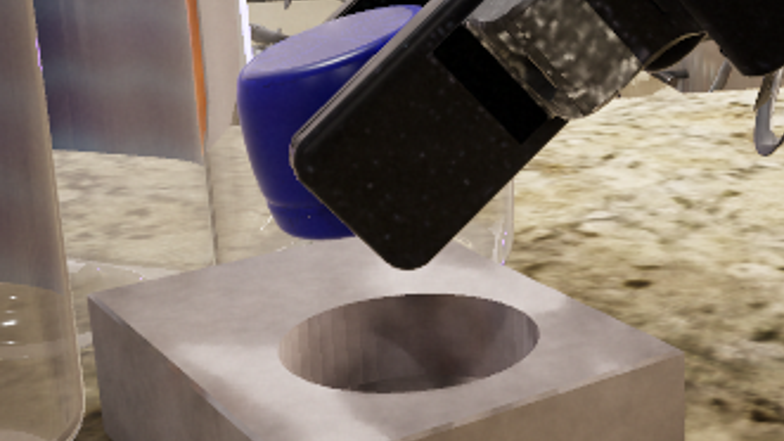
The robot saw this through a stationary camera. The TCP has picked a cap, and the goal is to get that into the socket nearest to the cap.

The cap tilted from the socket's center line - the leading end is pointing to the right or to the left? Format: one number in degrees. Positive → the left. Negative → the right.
-16
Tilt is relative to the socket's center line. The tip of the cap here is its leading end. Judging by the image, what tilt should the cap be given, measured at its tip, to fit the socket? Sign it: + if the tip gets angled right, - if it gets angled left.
-16°
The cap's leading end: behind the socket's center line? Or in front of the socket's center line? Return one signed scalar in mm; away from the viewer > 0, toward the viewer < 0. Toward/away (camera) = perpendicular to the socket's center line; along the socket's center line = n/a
-0.7
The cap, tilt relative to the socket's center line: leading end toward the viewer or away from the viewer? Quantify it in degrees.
away, 3°
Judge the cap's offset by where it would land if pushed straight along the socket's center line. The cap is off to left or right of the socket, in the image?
Left
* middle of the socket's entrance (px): (409, 338)
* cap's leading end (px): (388, 192)
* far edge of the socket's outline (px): (406, 294)
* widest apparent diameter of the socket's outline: 262 px
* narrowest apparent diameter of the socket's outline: 98 px
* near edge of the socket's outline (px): (413, 392)
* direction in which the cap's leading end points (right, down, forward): [0.28, 0.89, 0.35]
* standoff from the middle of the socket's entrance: 21.8 mm
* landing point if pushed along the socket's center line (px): (397, 341)
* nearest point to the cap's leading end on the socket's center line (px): (400, 190)
